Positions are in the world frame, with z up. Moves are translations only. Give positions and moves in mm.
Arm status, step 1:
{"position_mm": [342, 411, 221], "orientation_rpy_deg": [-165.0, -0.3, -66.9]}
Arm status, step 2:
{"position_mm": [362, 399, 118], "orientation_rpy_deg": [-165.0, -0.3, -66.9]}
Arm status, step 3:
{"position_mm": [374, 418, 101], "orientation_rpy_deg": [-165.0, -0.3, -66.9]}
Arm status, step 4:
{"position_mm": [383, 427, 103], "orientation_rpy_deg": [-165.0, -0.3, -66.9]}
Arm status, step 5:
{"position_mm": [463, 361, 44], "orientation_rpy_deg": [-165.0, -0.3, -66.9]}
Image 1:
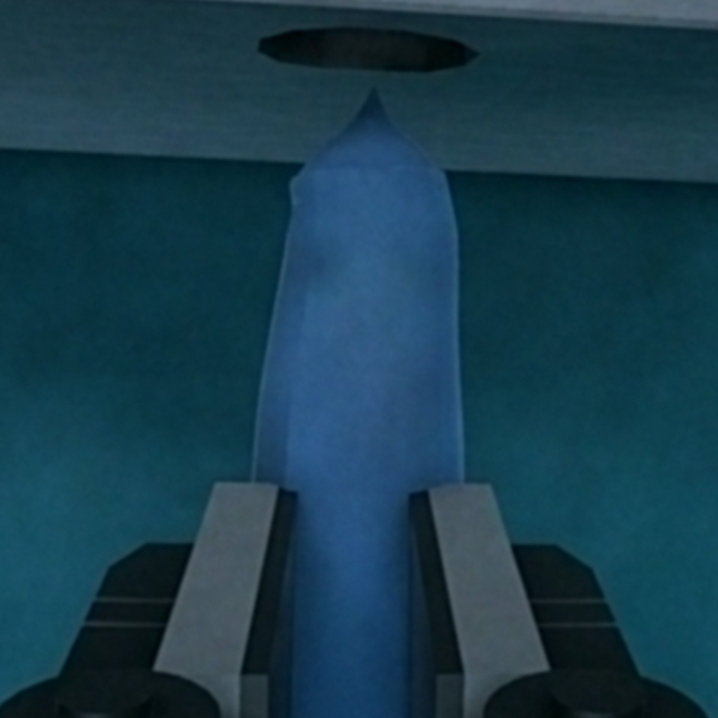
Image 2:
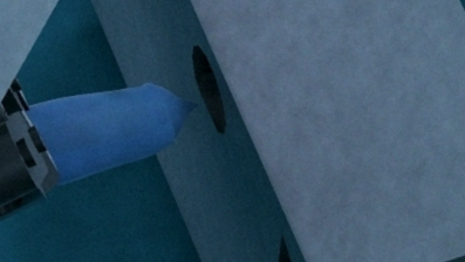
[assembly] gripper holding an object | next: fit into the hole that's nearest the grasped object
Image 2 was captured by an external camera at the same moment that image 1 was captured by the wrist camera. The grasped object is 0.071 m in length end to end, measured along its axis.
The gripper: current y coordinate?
361

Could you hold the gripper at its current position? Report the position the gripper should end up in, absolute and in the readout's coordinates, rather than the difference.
[463, 361, 44]
